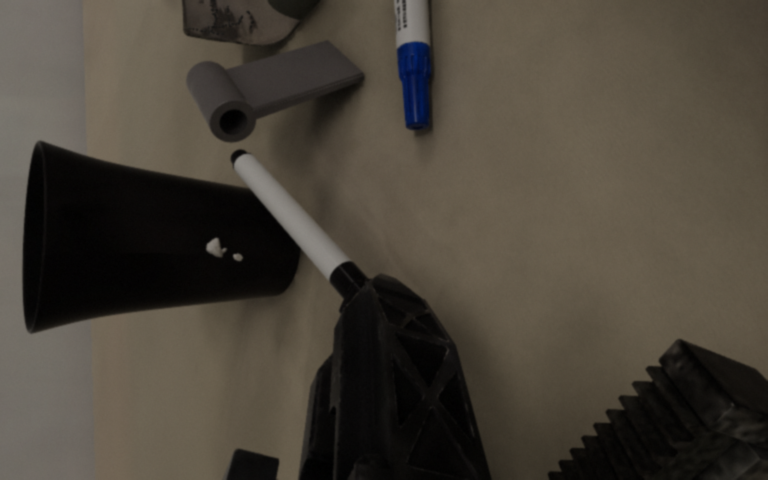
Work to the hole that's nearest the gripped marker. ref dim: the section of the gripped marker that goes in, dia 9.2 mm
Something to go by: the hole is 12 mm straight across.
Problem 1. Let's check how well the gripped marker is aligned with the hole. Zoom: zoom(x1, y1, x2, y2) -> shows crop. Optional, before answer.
zoom(170, 60, 320, 210)
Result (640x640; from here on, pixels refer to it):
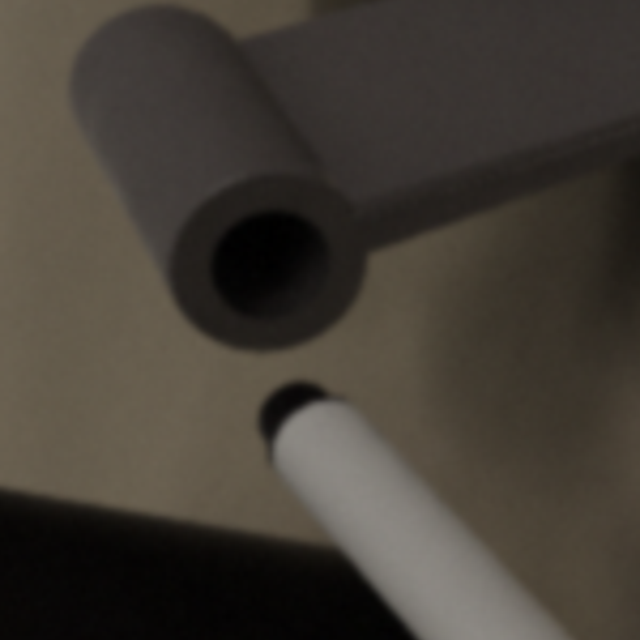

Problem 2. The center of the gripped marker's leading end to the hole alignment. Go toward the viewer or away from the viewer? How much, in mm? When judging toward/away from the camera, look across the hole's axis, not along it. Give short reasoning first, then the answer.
Leading end at [294, 415], hole at [271, 265]
Gap along the axis ≈ 29.6 mm
Pushed straight in, it lands at [200, 256]
Its miss has a component of 41.8 px toward the viewer
Scale that way ≈ 9.08 px/mm
Offset = 41.8 / 9.08 = 4.6 mm
Final answer: 4.6 mm away

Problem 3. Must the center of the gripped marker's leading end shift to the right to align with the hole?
Yes

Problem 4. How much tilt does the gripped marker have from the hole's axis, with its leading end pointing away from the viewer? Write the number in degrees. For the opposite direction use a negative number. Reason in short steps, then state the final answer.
Leading end at [294, 415]
30 mm back along its center line: [455, 595]
If it were straight, that would be at [409, 610]
The difference has a component of 12.1 px away from the viewer
At about 9.24 px/mm, that's 12.1 / 9.24 = 1.3 mm
Its tail end leans asin(1.3 / 30) = 2° that way, so its leading end points toward the viewer
Final answer: -2

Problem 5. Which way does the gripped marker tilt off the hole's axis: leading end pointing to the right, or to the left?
Left

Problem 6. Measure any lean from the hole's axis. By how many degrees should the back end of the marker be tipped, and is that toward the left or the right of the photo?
7°, toward the left.

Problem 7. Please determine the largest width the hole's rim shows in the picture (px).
121

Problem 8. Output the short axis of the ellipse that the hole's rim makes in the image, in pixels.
106

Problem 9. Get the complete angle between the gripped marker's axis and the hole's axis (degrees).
8
